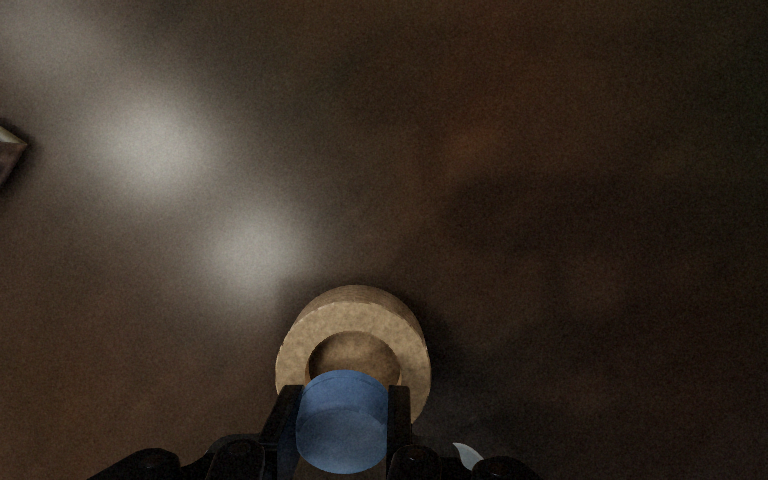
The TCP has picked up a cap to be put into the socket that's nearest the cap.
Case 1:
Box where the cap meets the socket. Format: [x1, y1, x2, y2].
[280, 300, 460, 480]
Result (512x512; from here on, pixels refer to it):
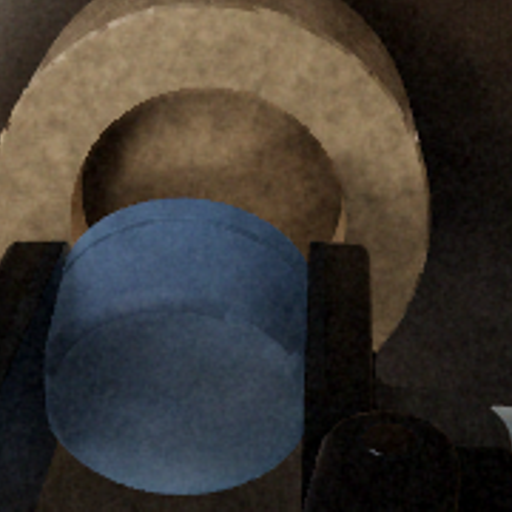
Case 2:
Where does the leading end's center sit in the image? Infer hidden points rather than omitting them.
(188, 297)
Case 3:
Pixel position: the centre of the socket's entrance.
(208, 219)
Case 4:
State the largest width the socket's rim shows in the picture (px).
276 px
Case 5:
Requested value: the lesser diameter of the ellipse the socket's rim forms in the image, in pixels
260 px
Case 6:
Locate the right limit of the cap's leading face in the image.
(316, 313)
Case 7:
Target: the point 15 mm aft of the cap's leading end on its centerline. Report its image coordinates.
(175, 399)
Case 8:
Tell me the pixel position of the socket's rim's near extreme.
(228, 88)
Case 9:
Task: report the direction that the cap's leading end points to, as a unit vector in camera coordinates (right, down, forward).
[0.02, -0.42, 0.91]
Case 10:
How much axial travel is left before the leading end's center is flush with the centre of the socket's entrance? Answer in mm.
18 mm
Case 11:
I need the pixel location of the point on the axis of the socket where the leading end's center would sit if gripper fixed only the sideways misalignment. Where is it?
(198, 283)
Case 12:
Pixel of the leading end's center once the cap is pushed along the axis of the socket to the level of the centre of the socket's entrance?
(198, 232)
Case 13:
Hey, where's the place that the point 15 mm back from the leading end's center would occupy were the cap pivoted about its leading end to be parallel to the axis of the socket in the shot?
(177, 364)
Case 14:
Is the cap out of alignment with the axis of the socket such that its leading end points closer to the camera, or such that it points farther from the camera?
Closer
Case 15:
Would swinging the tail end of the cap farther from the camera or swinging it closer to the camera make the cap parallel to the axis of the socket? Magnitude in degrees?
Closer, 17°
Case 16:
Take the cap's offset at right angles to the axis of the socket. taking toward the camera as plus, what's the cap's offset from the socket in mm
-2 mm
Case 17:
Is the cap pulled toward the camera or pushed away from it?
pushed
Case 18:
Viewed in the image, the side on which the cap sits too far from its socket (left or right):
Left
